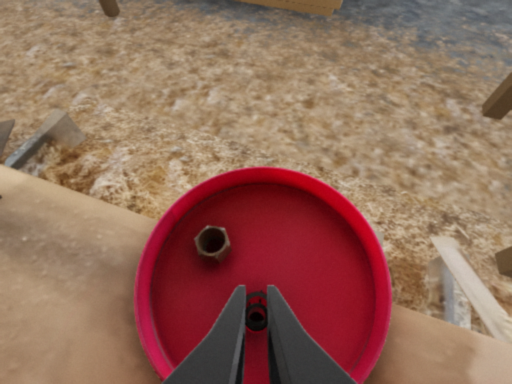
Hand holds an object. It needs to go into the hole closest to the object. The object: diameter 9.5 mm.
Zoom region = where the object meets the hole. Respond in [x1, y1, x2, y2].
[210, 270, 310, 370]
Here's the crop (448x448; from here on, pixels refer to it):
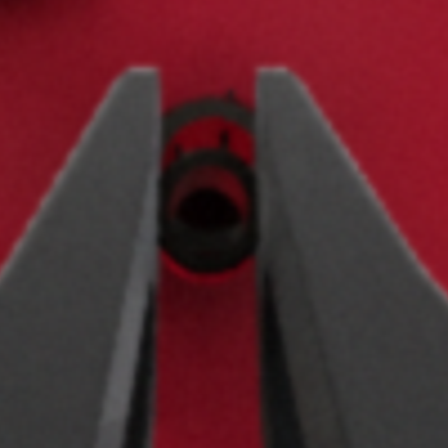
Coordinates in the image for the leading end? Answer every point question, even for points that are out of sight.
(207, 225)
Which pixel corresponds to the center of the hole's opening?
(212, 173)
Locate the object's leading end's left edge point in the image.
(155, 225)
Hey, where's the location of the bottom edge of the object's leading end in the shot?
(207, 284)
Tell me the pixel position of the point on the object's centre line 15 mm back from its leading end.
(208, 209)
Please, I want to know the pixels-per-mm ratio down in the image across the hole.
11.2
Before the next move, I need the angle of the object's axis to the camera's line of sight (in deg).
5 degrees
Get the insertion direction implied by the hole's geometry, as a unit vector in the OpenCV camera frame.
[0.02, 0.51, 0.86]
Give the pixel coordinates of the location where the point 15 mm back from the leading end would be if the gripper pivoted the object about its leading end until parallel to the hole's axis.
(204, 206)
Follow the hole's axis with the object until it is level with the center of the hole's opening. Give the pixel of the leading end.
(207, 229)
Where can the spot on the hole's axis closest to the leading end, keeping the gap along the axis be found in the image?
(212, 168)
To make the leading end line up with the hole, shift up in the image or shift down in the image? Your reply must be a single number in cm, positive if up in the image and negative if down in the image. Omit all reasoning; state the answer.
0.49
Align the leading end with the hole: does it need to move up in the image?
yes
